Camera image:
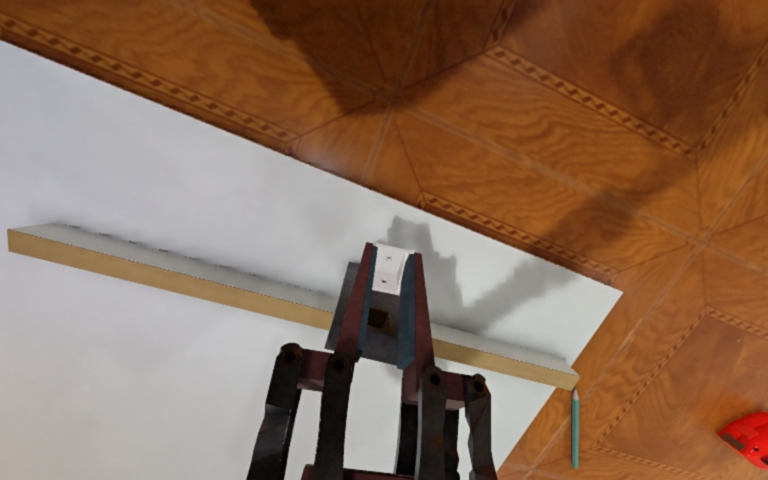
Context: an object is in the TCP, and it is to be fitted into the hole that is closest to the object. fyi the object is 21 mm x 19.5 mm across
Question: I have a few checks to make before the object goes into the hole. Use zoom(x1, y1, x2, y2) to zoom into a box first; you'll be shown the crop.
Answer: zoom(300, 210, 440, 350)
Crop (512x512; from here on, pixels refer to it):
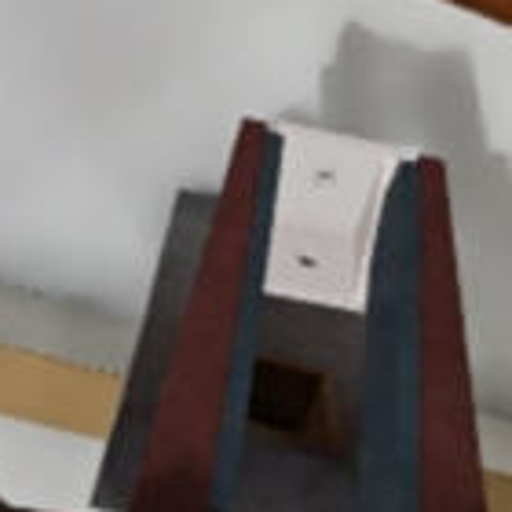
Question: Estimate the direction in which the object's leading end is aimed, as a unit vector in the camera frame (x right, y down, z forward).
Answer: [-0.23, 0.74, 0.64]
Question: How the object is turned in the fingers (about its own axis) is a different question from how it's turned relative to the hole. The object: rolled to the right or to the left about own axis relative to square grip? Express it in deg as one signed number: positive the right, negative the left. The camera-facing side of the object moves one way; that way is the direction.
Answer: 0
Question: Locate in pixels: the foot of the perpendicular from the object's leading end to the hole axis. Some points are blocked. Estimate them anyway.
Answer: (316, 259)
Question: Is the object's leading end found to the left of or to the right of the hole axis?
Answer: Left
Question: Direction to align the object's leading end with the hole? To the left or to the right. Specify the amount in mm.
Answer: 2 mm right
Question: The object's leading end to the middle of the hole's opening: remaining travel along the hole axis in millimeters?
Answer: 28 mm
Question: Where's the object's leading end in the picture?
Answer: (306, 256)
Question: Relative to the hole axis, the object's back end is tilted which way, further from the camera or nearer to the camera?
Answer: Nearer
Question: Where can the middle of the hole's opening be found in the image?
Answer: (269, 391)
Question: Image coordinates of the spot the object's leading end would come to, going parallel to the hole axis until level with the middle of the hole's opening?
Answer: (259, 388)
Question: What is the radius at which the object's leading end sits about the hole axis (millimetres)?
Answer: 2
